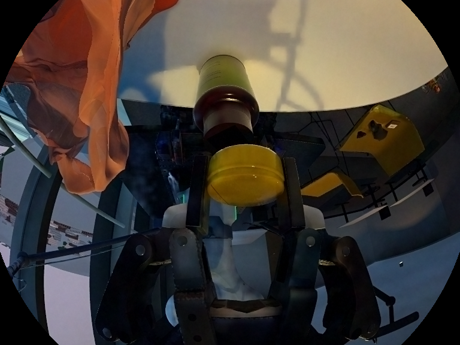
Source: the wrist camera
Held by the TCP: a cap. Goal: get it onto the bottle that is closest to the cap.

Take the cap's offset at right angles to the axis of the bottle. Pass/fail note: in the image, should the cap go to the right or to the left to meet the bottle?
To the left
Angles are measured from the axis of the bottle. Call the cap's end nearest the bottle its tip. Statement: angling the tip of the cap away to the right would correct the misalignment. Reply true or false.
false
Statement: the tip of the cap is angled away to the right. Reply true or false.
true
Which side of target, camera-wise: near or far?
Near.
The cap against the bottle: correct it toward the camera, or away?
away
